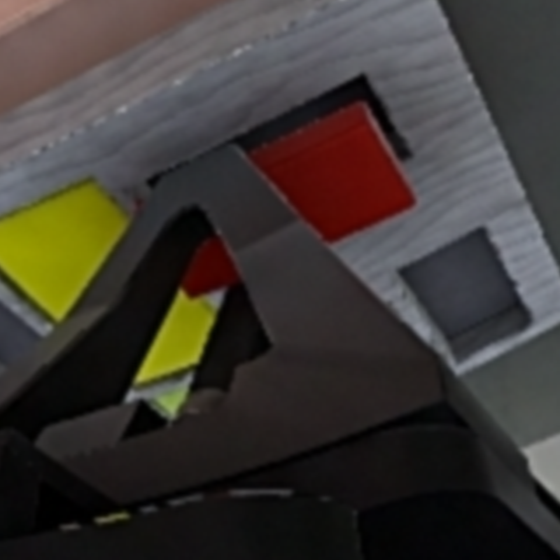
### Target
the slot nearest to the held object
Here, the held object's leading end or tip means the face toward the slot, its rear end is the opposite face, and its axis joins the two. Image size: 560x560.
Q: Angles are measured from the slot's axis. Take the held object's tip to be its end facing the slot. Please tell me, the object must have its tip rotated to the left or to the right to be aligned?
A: To the left.
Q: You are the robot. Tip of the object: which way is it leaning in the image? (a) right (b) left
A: a
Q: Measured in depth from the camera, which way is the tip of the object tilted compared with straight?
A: Away from the camera
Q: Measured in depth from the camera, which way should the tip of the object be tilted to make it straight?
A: Toward the camera
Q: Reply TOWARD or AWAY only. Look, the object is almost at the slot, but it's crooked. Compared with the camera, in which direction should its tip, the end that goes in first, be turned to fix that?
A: TOWARD
